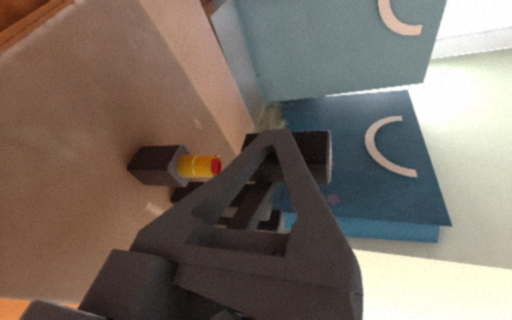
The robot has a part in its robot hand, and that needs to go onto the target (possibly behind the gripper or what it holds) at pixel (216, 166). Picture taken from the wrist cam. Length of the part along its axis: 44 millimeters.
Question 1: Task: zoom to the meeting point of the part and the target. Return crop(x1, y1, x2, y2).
crop(170, 50, 350, 230)
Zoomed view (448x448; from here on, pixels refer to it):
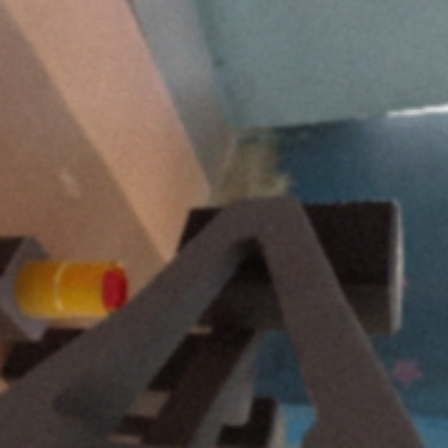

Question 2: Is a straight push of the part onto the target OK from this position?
No. Move the part 5 mm down in the image. Then guide it straight on.

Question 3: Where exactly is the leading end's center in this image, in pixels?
(195, 267)

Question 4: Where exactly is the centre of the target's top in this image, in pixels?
(114, 289)

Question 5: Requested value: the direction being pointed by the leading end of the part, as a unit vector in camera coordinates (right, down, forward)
[-0.93, -0.01, 0.36]

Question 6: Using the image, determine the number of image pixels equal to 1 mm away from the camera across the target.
2.2

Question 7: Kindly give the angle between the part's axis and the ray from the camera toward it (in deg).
67.1

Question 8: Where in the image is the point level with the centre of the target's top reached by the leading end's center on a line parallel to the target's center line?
(114, 268)

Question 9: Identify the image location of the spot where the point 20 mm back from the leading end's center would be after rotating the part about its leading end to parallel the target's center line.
(281, 266)
